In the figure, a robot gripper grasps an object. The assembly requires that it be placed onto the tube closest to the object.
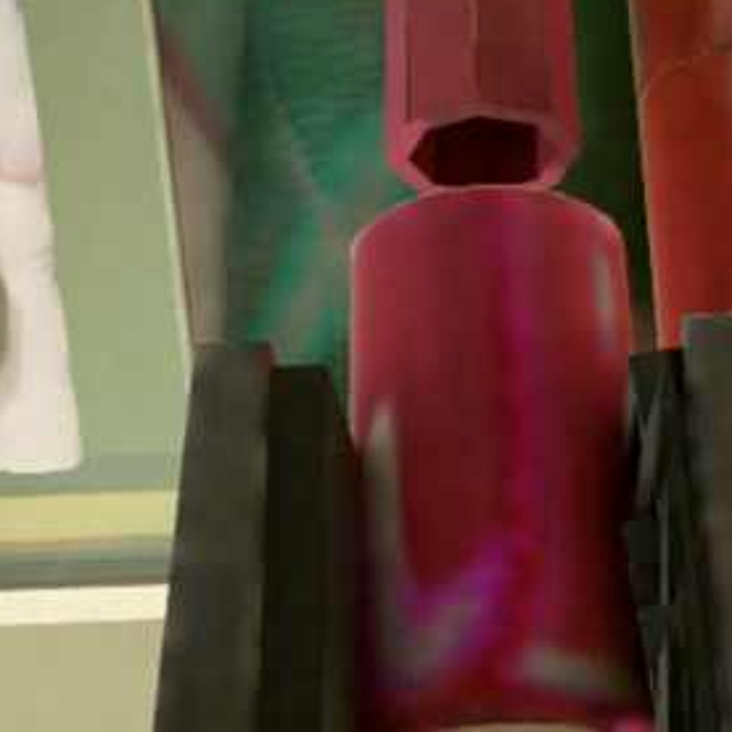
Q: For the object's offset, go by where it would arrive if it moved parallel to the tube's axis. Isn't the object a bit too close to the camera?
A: Yes
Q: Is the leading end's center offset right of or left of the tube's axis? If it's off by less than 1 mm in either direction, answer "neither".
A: neither
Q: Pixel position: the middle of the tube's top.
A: (482, 155)
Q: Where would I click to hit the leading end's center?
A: (486, 248)
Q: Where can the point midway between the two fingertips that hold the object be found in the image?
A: (488, 417)
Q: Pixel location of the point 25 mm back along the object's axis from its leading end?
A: (503, 658)
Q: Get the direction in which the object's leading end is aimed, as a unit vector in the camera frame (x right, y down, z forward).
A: [-0.03, -0.81, 0.58]
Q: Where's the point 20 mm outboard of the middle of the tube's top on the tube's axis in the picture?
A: (491, 443)
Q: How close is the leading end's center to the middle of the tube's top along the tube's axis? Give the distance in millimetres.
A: 9 mm
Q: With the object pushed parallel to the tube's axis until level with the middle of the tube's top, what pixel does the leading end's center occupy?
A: (482, 128)
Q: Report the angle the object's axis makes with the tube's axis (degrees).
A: 1°
